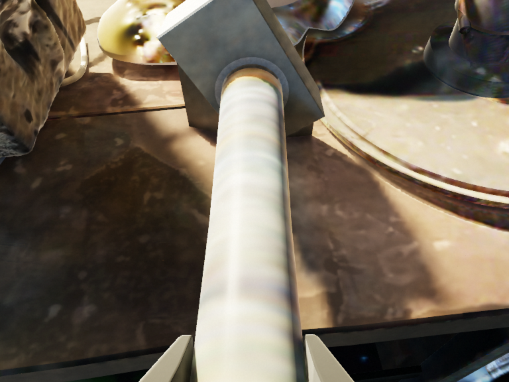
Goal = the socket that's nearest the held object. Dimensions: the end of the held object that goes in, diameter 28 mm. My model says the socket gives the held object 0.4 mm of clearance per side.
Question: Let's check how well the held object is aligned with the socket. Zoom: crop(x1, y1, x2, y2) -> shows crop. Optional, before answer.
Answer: crop(130, 20, 400, 290)
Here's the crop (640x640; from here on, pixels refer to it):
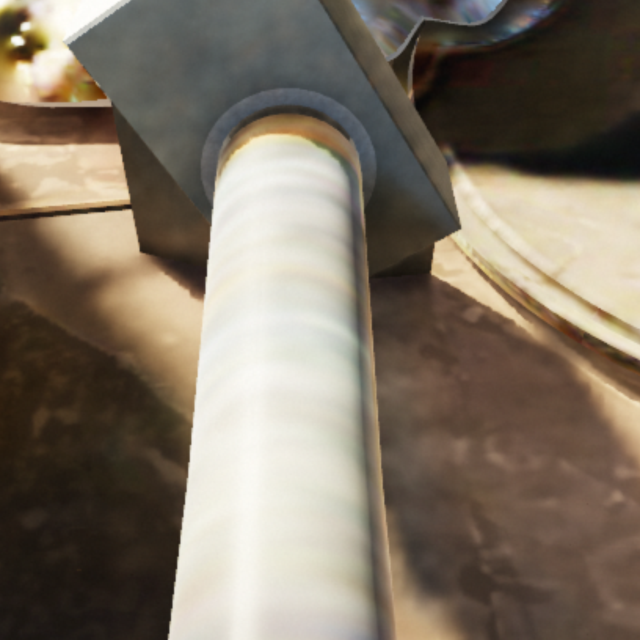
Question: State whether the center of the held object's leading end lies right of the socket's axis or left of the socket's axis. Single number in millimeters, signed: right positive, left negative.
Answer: 0.1
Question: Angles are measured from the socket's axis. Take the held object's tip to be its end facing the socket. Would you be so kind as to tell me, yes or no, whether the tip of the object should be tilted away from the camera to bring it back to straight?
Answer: Yes
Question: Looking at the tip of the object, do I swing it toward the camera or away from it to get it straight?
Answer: Away
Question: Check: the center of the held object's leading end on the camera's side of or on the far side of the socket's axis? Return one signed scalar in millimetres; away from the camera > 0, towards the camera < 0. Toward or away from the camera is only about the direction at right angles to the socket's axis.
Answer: -2.2
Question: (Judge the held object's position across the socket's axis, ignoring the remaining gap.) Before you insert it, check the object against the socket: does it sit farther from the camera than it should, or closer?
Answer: Closer
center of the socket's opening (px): [288, 172]
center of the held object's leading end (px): [289, 177]
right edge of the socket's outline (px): [360, 174]
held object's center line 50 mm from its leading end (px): [286, 351]
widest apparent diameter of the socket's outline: 143 px
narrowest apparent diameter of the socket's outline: 129 px
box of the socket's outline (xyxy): [217, 104, 359, 234]
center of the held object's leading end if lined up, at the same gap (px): [288, 187]
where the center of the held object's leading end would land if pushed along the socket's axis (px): [289, 162]
